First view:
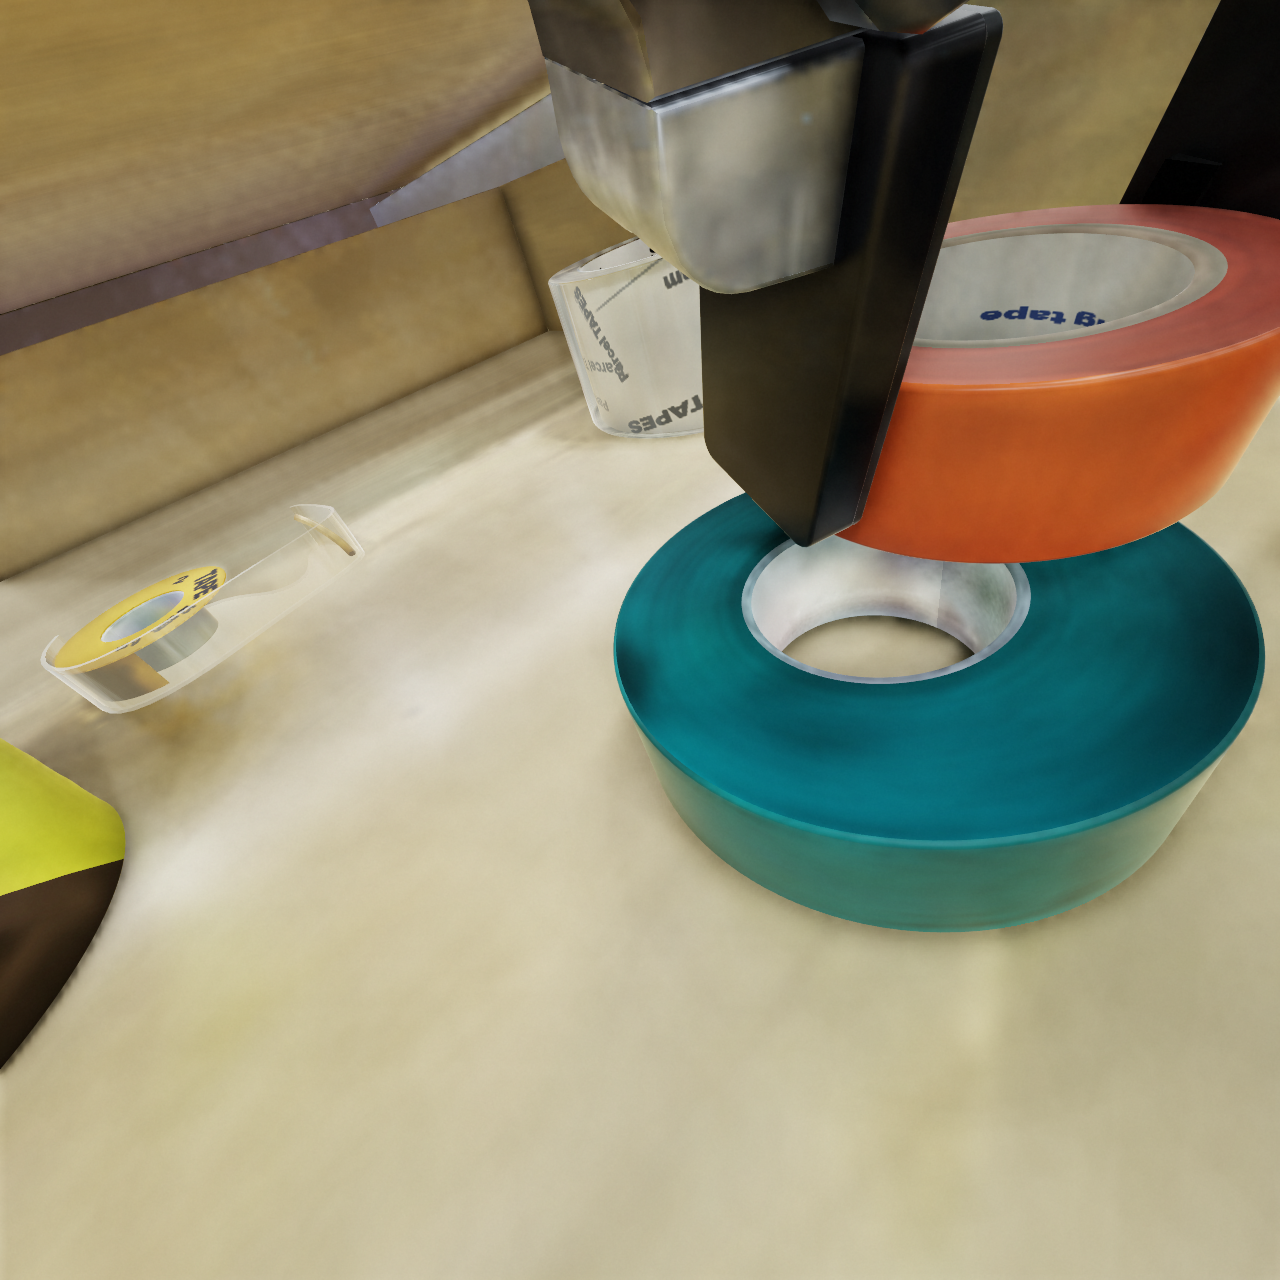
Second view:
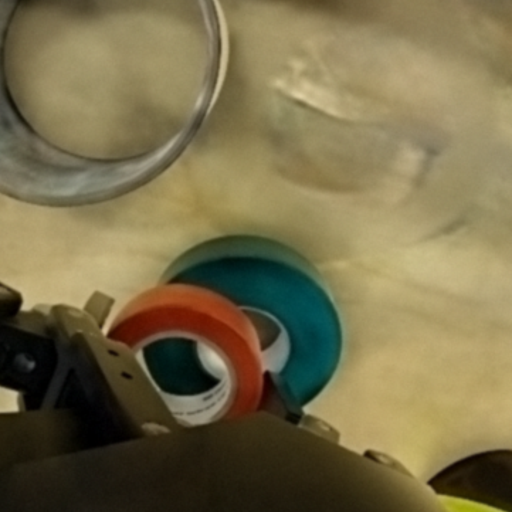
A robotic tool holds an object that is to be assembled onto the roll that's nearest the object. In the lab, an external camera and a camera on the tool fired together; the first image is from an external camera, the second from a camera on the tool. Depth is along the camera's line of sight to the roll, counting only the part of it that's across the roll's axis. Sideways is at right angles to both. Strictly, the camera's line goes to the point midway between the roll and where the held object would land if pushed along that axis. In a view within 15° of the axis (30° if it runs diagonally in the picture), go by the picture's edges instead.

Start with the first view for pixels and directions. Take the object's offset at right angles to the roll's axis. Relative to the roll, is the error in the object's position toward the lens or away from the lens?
Away from the lens
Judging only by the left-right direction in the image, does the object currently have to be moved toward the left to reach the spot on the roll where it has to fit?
Yes
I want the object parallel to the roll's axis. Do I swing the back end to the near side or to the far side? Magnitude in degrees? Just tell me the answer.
3° to the far side
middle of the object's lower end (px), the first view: [965, 438]
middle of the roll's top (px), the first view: [872, 584]
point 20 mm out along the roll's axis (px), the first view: [873, 440]
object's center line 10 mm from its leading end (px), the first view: [982, 360]
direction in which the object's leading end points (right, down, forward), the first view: [0.21, 0.68, 0.70]
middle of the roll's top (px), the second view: [241, 349]
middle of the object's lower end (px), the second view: [182, 355]
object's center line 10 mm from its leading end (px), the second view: [180, 370]
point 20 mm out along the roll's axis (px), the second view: [241, 382]
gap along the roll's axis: 10.8 mm
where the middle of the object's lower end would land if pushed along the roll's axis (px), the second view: [185, 338]
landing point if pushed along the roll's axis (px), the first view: [957, 510]
